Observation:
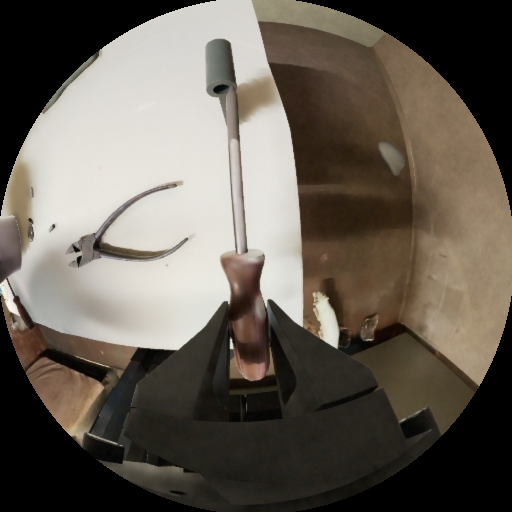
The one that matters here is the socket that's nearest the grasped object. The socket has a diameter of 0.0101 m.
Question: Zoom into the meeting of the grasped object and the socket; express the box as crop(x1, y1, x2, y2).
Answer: crop(160, 30, 260, 130)
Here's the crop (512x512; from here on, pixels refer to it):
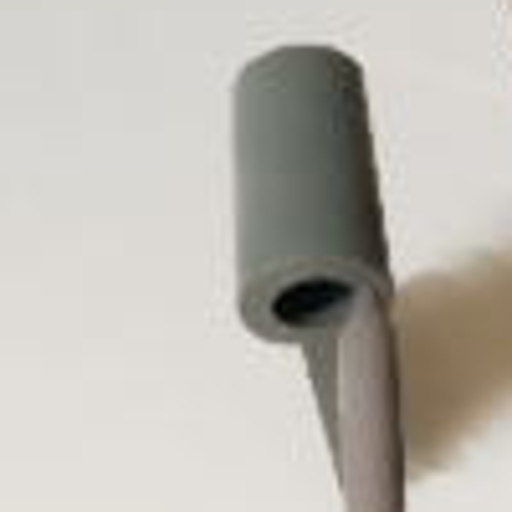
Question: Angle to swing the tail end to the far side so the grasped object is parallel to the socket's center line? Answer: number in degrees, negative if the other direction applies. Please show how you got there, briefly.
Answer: Leading end at (366, 290)
30 mm back along its center line: (374, 493)
If it were straight, that would be at (391, 491)
The difference has a component of 0.0 px to the near side
At about 4.26 px/mm, that's 0.0 / 4.26 = 0.0 mm
Its tail end leans asin(0.0 / 30) = 0° that way
Answer: 0
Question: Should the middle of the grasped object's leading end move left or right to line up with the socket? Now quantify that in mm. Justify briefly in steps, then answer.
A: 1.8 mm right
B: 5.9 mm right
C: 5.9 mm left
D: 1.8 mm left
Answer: Leading end at (366, 290), socket at (315, 304)
Gap along the axis ≈ 0.1 mm
Pushed straight in, it lands at (366, 290)
Its miss has a component of 52.3 px right
Scale that way ≈ 8.87 px/mm
Offset = 52.3 / 8.87 = 5.9 mm
Answer: C
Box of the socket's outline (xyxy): [271, 278, 360, 329]
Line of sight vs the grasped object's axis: 49 deg
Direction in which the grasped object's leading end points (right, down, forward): [-0.07, -0.97, -0.23]
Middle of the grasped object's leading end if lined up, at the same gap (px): (315, 305)
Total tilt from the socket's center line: 3 deg
